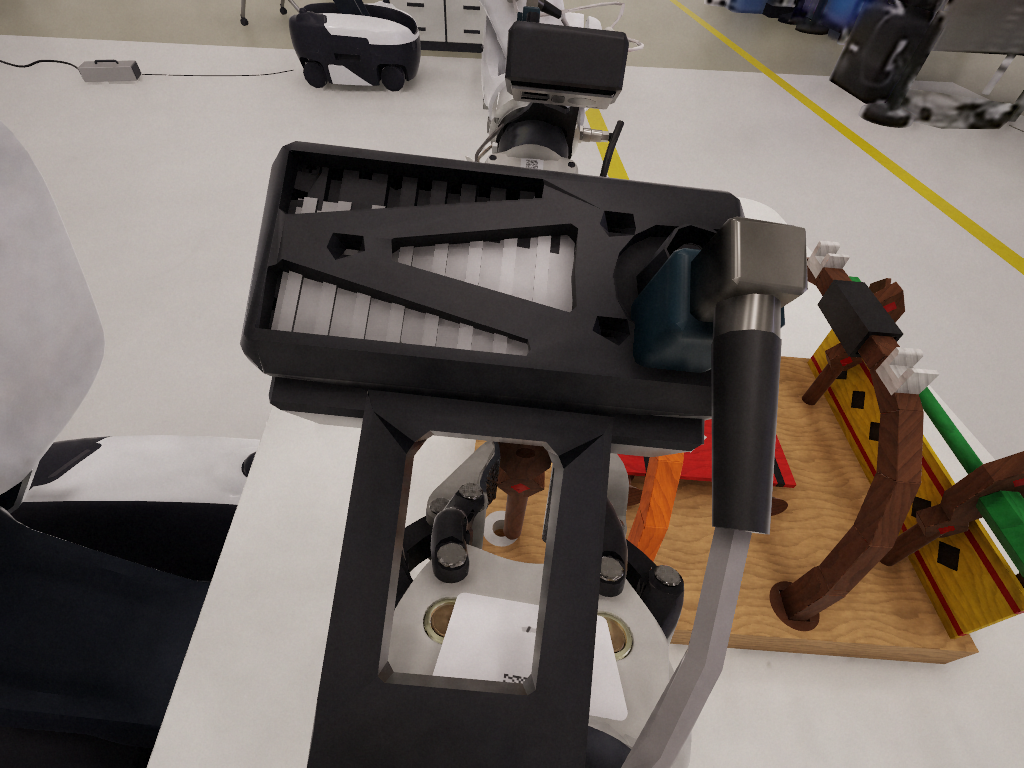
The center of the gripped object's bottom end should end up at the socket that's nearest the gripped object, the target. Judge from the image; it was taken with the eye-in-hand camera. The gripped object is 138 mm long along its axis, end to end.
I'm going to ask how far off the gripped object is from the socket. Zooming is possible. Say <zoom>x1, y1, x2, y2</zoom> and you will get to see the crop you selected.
<zoom>440, 490, 540, 590</zoom>
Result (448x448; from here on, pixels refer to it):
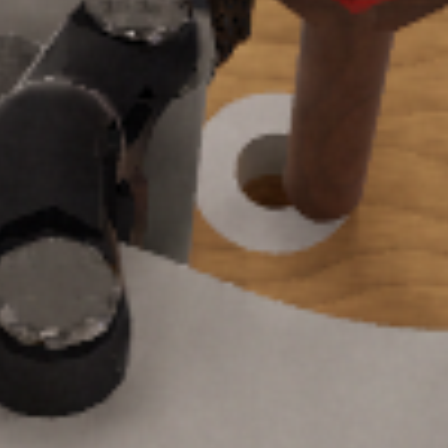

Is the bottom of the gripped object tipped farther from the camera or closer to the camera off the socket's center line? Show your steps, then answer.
Bottom at [322, 192]
50 mm back along its center line: [346, 39]
If it were straight, that would be at [348, 5]
The difference has a component of 33.3 px closer to the camera
At about 7.47 px/mm, that's 33.3 / 7.47 = 4.5 mm
Its upper end leans asin(4.5 / 50) = 5° that way, so its bottom points farther from the camera
Answer: farther

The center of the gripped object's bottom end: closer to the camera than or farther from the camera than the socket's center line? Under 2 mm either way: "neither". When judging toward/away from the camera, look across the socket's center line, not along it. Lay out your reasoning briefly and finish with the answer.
Bottom at [322, 192], socket at [275, 170]
Gap along the axis ≈ 5.7 mm
Pushed straight in, it lands at [319, 210]
Its miss has a component of 33.8 px closer to the camera
Scale that way ≈ 6.76 px/mm
Offset = 33.8 / 6.76 = 5.0 mm
Answer: closer

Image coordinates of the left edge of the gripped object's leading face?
[287, 187]

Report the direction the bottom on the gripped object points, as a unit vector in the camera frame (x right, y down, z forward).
[-0.06, 0.61, 0.79]

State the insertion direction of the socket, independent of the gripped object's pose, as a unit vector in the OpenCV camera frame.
[-0.06, 0.68, 0.74]
